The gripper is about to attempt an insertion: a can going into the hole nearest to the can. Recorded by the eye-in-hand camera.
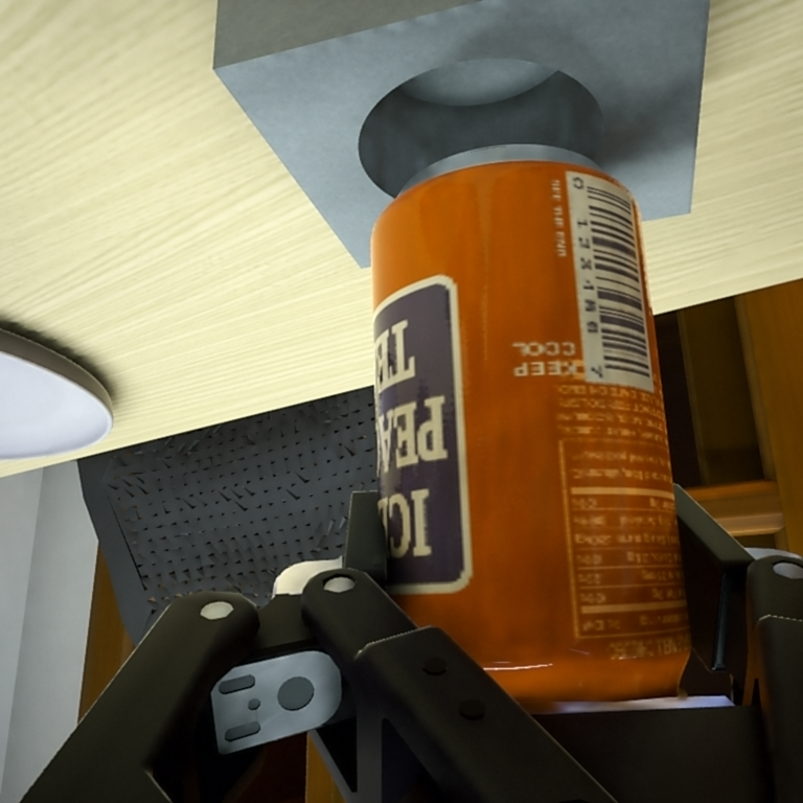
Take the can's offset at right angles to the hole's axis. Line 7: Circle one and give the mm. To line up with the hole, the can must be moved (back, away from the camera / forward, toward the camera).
Back, away from the camera, 9.6 mm
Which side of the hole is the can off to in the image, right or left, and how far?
Right, 4.0 mm
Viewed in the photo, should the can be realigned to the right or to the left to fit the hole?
Left
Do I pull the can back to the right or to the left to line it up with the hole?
left
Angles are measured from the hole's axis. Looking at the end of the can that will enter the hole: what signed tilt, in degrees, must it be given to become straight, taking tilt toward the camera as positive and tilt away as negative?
-5°
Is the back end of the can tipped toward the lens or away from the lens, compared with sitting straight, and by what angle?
Away from the lens, 5°
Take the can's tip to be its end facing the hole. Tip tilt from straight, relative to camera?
5° toward the camera.
